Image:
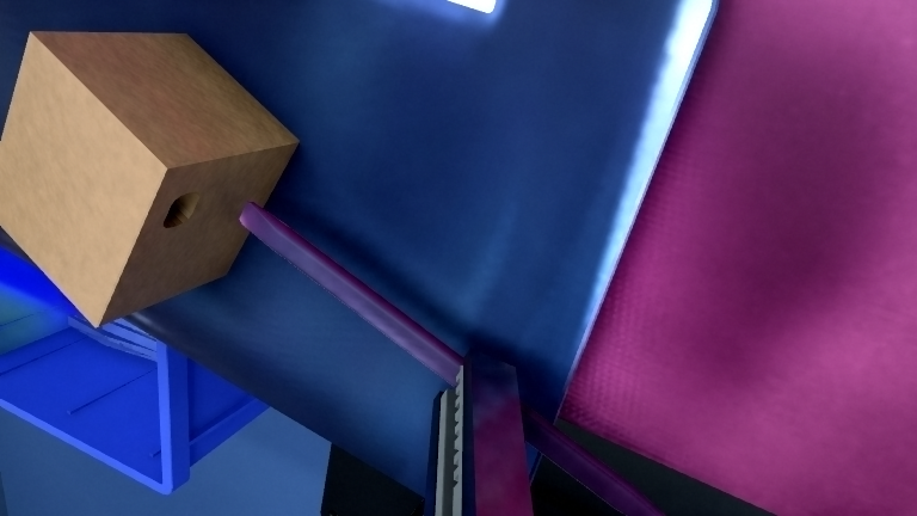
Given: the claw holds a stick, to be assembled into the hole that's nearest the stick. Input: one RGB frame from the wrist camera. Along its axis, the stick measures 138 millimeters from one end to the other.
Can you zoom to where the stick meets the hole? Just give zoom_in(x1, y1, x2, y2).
zoom_in(140, 90, 380, 330)
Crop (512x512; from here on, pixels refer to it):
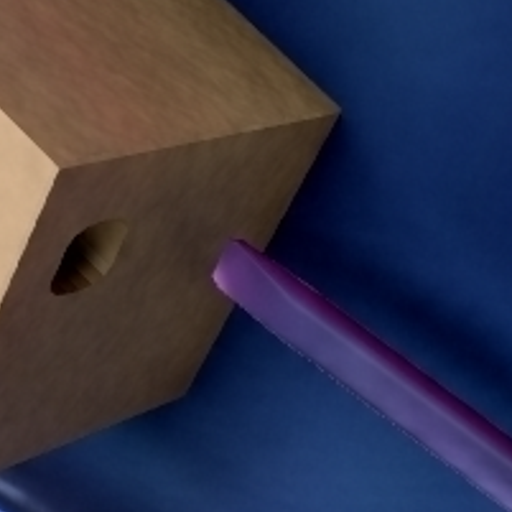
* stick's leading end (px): [222, 257]
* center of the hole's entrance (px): [90, 256]
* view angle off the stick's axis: 67.6°
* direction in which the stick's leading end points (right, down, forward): [-0.80, -0.59, 0.10]
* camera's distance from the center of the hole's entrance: 18.8 cm
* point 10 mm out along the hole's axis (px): [145, 312]
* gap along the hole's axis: 11.8 mm
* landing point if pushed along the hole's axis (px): [156, 192]
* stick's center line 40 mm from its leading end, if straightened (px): [455, 487]
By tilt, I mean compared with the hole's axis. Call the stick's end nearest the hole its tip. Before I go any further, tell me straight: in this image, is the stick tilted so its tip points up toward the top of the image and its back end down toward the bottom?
No
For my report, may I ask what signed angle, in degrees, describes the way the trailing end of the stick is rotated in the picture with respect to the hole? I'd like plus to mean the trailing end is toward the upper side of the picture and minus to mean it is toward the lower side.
+7.2°
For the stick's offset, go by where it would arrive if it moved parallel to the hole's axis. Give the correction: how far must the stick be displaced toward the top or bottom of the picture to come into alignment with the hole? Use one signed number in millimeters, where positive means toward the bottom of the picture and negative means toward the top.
+10.9 mm
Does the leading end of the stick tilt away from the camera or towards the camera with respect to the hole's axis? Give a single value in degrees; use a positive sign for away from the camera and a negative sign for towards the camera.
-1.1
